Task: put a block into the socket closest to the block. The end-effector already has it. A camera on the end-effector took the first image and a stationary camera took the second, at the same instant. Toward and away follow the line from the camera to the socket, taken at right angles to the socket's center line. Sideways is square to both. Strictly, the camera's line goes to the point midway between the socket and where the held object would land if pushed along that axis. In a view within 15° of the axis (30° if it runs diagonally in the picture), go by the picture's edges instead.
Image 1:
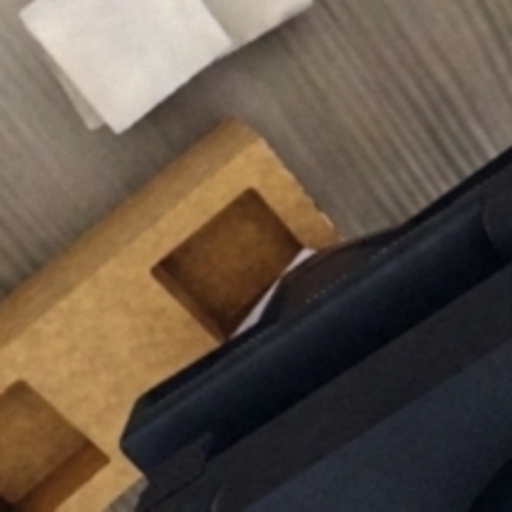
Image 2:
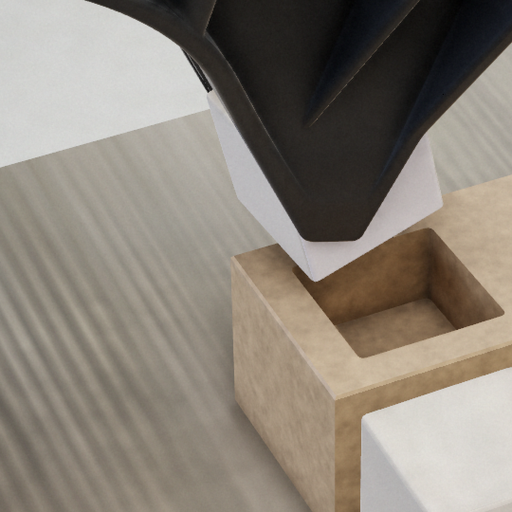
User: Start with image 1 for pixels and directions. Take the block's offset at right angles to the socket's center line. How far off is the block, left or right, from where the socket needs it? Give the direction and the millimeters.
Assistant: 5.6 mm right

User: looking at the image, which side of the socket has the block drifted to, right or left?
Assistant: right

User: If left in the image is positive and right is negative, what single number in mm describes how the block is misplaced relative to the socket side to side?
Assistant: -5.6 mm

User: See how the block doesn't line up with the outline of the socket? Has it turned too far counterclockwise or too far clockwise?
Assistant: counterclockwise

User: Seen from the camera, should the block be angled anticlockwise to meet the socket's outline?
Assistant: No

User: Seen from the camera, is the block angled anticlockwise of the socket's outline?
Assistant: Yes

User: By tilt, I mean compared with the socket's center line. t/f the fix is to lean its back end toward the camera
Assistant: false

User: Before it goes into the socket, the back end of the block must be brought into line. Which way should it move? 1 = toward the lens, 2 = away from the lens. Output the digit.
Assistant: 2

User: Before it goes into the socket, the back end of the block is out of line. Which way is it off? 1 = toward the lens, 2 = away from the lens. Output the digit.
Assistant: 1

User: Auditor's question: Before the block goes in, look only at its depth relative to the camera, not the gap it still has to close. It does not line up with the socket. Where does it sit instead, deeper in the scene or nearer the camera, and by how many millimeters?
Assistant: Deeper in the scene, 19.1 mm

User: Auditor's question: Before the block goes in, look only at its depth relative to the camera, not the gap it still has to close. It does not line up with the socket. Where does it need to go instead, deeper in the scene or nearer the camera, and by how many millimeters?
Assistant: Nearer the camera, 19.1 mm

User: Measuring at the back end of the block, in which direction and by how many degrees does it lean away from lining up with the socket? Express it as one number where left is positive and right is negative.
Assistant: -13°

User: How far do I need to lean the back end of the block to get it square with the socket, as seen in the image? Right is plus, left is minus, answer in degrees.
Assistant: -13°

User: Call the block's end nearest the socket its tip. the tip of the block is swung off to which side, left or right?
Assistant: left
